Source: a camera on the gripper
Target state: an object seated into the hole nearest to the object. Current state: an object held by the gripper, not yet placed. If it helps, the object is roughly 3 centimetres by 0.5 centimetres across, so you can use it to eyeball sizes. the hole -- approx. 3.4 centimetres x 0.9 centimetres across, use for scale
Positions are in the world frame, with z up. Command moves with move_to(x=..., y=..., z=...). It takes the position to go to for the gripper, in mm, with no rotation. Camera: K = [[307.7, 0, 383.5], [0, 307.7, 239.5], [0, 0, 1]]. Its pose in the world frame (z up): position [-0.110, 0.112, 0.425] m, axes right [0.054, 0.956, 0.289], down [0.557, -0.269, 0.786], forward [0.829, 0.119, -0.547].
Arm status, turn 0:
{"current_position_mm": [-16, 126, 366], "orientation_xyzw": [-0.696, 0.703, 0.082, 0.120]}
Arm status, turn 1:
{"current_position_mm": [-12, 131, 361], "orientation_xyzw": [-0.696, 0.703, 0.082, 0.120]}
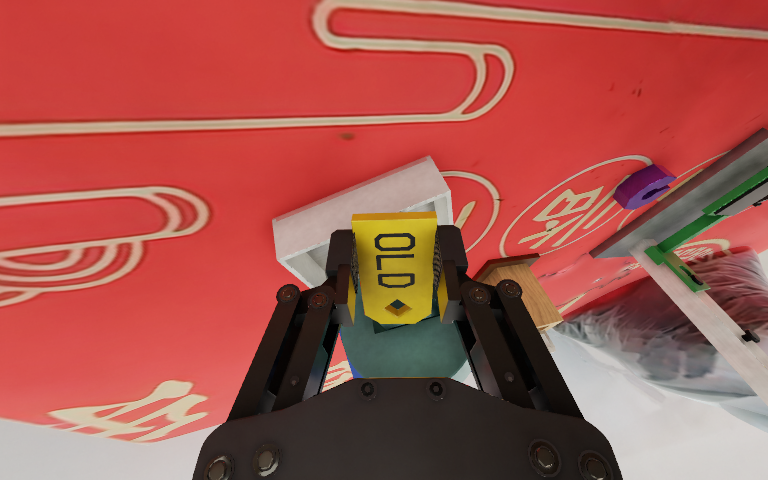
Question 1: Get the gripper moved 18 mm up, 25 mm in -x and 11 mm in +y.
move_to(x=-37, y=142, z=379)

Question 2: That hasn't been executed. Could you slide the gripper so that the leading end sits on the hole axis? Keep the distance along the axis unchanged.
move_to(x=-13, y=134, z=358)

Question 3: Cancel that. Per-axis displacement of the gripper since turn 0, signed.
[4, 5, -5]
